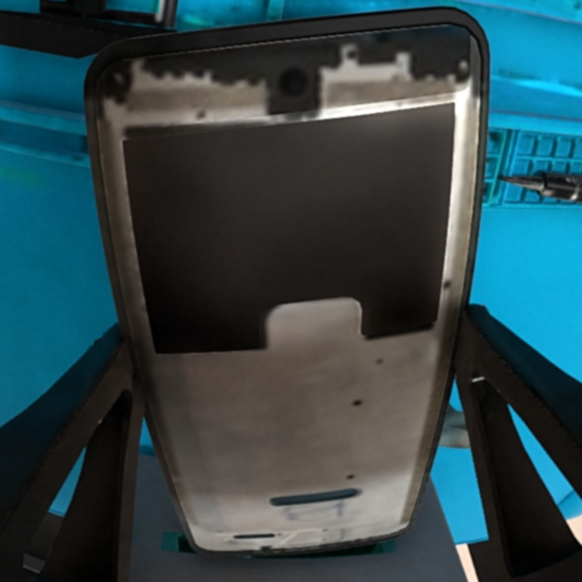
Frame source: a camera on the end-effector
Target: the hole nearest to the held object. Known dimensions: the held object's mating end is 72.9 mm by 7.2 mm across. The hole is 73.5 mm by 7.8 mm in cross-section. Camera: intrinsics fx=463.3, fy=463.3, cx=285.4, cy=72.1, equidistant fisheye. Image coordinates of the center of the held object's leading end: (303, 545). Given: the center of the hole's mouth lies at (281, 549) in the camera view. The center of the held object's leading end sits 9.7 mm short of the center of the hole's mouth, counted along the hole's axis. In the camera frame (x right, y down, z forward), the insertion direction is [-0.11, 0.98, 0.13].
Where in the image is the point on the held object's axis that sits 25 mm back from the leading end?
(301, 516)

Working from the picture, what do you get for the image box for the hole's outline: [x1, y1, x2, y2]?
[174, 533, 384, 552]

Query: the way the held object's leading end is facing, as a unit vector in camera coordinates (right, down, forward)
[0.05, 0.99, 0.12]

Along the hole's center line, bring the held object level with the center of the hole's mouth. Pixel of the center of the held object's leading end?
(299, 555)

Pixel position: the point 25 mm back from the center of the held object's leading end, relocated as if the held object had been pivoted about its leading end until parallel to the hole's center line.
(314, 516)

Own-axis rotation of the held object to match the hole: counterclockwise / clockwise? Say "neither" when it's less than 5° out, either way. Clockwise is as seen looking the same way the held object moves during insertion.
neither

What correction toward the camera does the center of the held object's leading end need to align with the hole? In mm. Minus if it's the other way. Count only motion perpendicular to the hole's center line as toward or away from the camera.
-0.5

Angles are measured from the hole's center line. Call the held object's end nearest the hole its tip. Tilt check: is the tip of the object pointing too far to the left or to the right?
right

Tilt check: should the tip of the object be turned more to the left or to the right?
left
